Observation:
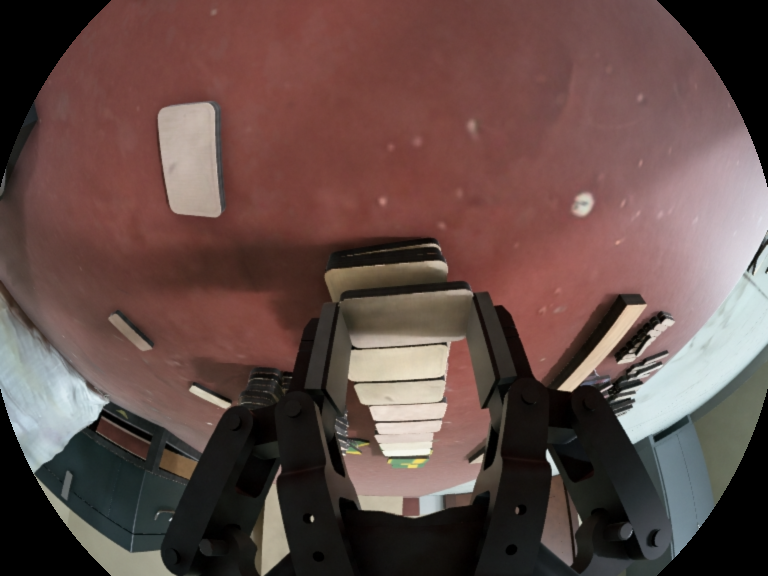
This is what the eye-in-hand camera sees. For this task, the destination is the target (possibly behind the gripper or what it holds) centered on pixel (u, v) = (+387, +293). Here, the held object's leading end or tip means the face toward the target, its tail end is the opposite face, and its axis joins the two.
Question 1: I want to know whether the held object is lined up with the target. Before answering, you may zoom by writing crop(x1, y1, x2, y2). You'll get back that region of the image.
crop(280, 170, 540, 430)
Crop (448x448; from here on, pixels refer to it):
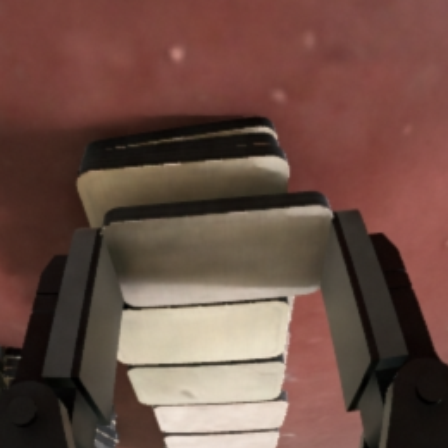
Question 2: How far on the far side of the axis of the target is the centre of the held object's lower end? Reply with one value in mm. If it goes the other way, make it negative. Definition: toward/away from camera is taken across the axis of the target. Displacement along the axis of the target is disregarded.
2.0
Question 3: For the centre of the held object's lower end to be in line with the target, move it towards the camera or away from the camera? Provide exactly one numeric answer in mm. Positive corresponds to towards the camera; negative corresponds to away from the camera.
2.0
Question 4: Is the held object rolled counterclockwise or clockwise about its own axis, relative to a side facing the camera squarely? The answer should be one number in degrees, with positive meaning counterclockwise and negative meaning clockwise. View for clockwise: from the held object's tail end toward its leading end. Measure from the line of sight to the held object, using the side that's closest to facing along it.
2
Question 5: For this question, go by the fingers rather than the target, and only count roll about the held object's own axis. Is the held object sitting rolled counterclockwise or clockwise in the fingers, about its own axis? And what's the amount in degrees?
1 deg counterclockwise
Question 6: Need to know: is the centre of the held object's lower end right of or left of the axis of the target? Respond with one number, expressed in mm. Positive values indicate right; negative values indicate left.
7.3
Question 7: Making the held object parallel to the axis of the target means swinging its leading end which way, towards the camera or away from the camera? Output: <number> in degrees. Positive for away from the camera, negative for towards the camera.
-1
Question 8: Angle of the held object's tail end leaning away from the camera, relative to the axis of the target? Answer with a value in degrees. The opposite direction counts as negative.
-1
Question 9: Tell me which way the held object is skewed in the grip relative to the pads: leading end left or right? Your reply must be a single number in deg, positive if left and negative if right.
0
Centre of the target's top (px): [185, 212]
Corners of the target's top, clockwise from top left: [70, 173], [290, 154], [285, 245], [100, 258]
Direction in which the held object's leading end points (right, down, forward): [0.02, -0.66, 0.75]
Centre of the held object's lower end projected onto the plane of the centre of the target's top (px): [217, 217]
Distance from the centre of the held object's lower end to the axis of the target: 7.5 mm
